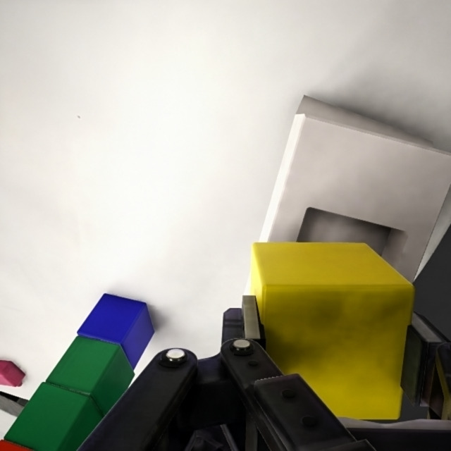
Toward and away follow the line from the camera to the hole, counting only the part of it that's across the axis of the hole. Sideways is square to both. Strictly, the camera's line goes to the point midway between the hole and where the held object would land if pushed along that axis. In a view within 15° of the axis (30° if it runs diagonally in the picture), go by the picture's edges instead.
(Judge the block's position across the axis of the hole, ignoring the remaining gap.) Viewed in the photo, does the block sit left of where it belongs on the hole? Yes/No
Yes
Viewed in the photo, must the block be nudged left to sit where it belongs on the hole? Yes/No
No
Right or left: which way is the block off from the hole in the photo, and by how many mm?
Left, 20 mm
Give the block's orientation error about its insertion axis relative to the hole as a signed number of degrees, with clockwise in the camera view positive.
-14°
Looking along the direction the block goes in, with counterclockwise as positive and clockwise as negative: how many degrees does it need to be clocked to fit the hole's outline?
-14°
